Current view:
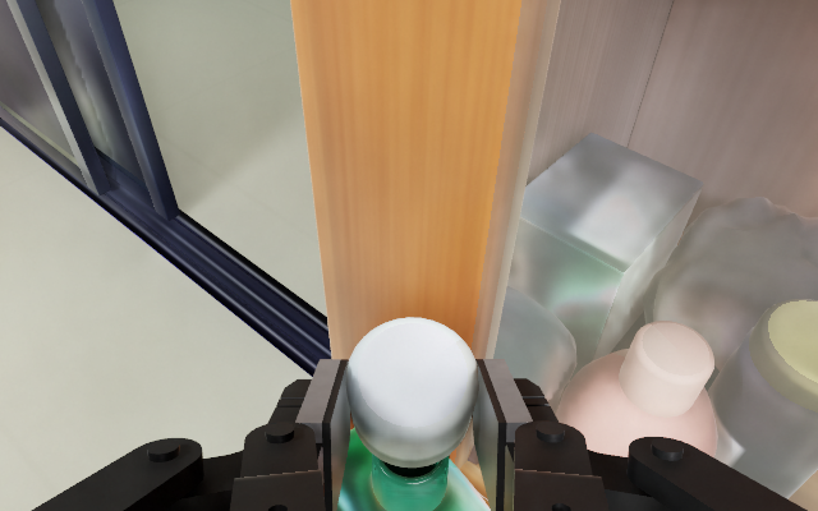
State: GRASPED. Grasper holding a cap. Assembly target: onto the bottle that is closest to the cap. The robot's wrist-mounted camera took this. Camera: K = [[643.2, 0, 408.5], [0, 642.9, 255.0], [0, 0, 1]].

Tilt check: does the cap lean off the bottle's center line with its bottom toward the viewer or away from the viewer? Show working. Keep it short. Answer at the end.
If it were straight, the cap would be seen about 31° from end-on
It's seen about 18° from end-on
Its rear end leans 31 - 18 = 13° toward the viewer, so its bottom points away from the viewer
=> away
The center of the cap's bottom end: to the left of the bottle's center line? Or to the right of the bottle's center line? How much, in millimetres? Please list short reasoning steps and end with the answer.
Bottom at (411, 406), bottle at (410, 447)
Gap along the axis ≈ 21.3 mm
Pushed straight on, it lands at (409, 446)
Its miss has a component of 1.1 px to the left
Scale that way ≈ 3.54 px/mm
Offset = 1.1 / 3.54 = 0.3 mm
=> left, 0.3 mm
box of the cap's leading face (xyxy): [351, 351, 470, 468]
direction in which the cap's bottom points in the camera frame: [-0.01, 0.52, 0.85]
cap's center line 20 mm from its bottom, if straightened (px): (413, 361)
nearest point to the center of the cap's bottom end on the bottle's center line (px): (412, 407)
